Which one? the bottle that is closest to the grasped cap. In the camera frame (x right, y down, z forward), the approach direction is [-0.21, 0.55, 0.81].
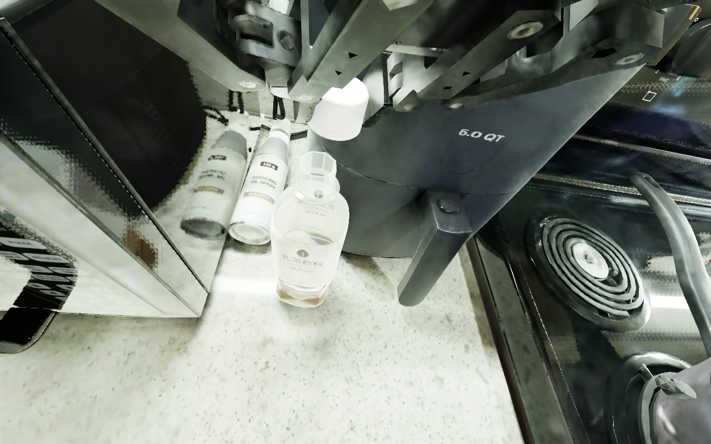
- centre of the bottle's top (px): [318, 163]
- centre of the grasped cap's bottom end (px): [334, 122]
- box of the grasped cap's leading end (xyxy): [306, 105, 360, 141]
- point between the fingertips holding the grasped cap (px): [332, 105]
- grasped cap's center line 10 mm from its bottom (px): [337, 105]
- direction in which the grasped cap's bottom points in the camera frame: [-0.23, 0.54, 0.81]
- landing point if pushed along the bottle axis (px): [327, 164]
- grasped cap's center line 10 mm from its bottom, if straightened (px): [336, 105]
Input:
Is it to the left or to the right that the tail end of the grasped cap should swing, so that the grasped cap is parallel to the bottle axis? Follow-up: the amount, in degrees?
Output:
left, 1.4°
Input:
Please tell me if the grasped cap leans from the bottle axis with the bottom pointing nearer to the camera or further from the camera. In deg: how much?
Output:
0.0°
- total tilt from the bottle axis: 1.4°
